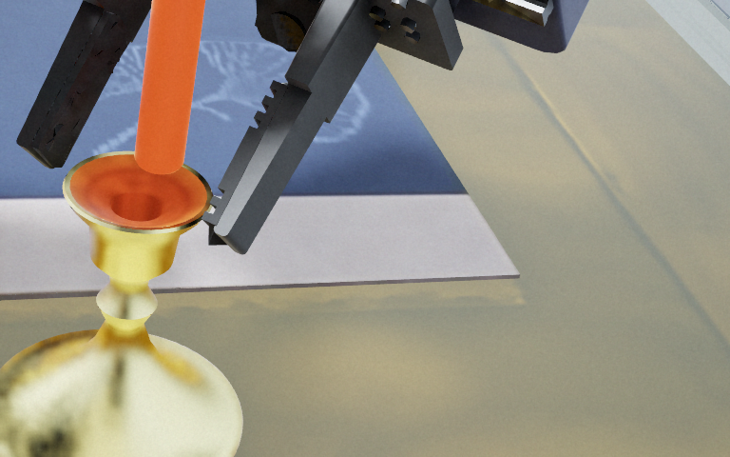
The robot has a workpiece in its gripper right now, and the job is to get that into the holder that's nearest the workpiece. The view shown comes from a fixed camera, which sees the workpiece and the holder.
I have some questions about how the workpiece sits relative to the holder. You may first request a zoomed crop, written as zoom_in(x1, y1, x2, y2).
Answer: zoom_in(10, 0, 320, 310)
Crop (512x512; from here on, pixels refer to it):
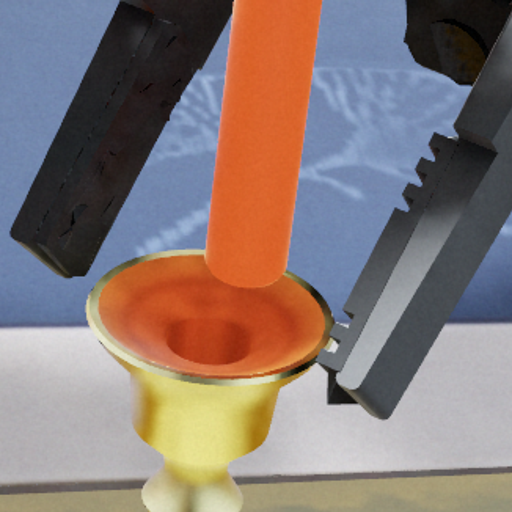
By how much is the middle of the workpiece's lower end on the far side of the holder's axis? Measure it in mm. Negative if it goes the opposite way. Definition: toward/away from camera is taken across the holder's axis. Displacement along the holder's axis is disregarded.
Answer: 3.0
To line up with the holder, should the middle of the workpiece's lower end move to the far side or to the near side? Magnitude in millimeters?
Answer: 3.0 mm to the near side
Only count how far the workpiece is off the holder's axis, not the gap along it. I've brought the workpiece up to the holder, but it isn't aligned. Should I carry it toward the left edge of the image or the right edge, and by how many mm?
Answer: The left edge, 3.8 mm
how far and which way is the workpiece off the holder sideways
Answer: 3.8 mm right
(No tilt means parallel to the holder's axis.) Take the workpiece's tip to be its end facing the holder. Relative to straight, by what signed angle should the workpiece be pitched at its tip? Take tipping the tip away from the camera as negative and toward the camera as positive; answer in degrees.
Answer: +3°
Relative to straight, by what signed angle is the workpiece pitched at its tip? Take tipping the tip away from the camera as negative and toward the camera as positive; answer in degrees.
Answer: -3°
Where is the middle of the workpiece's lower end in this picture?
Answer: [245, 266]
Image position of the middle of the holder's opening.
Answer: [212, 311]
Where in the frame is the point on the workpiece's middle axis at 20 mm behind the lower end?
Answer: [260, 147]
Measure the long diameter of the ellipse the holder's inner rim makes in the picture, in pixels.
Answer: 219
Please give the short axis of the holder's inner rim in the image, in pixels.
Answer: 114
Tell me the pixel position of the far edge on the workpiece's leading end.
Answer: [247, 244]
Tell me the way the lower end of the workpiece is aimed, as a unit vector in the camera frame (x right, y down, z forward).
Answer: [-0.18, 0.79, 0.58]
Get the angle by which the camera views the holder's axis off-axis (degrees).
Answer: 58
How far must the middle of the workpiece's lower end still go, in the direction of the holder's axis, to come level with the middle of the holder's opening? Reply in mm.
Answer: 6.2 mm
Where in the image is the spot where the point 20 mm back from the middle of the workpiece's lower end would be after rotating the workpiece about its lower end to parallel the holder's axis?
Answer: [259, 142]
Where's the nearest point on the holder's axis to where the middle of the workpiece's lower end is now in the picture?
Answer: [216, 274]
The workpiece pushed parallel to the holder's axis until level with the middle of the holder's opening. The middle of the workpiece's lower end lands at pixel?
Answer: [240, 303]
